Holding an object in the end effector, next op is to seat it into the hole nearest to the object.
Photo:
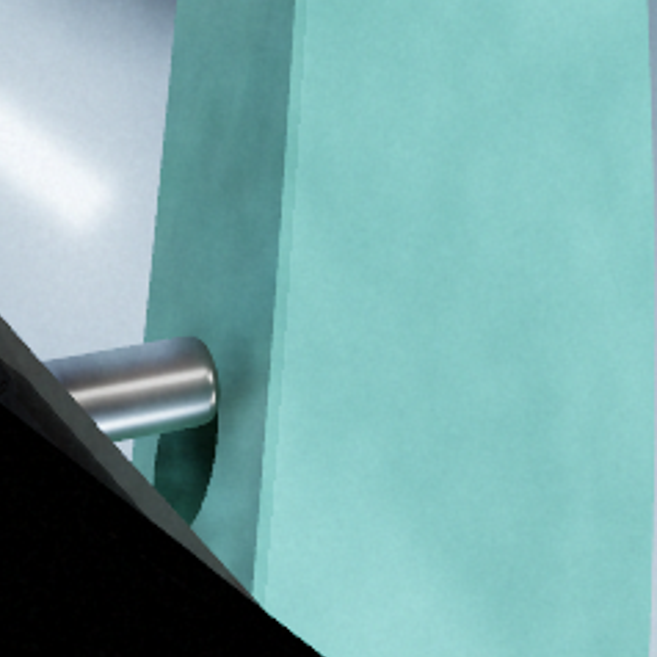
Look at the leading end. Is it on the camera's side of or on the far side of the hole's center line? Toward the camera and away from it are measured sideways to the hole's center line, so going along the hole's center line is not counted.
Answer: Camera's side

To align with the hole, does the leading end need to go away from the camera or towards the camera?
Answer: Away

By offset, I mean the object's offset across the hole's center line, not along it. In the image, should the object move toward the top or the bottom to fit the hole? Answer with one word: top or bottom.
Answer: bottom

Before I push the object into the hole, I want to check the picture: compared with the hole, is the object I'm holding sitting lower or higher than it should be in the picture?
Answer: higher

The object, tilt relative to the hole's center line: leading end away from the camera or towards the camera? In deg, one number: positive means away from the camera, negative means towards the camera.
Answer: 2
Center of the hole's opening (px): [184, 453]
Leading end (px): [206, 377]
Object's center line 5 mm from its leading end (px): [119, 394]
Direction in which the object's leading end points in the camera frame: [0.93, -0.13, 0.34]
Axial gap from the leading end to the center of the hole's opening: 1.2 mm
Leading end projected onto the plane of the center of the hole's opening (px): [227, 381]
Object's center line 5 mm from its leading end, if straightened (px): [119, 361]
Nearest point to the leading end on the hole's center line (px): [163, 450]
